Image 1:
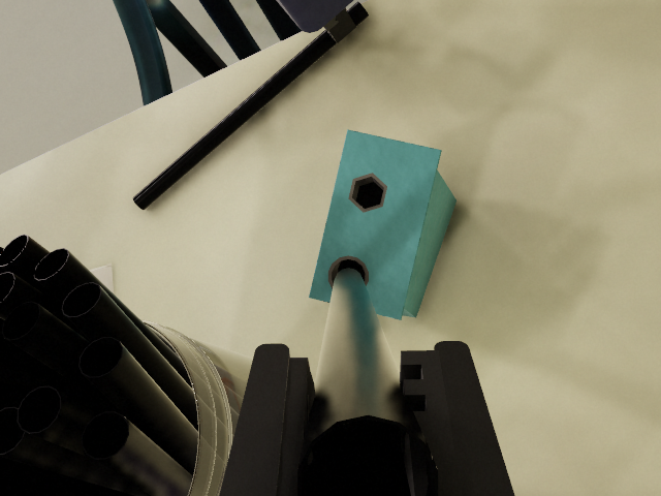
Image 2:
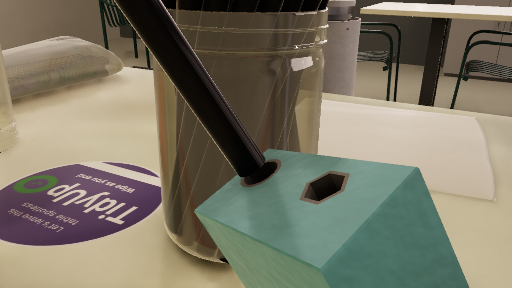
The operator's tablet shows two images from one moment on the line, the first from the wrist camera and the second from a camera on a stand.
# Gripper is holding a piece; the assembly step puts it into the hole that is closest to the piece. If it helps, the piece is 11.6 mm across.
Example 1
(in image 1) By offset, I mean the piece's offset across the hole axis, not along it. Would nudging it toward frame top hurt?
No
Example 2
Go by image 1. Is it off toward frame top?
No
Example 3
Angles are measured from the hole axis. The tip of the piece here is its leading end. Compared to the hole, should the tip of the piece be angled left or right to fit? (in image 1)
Right.
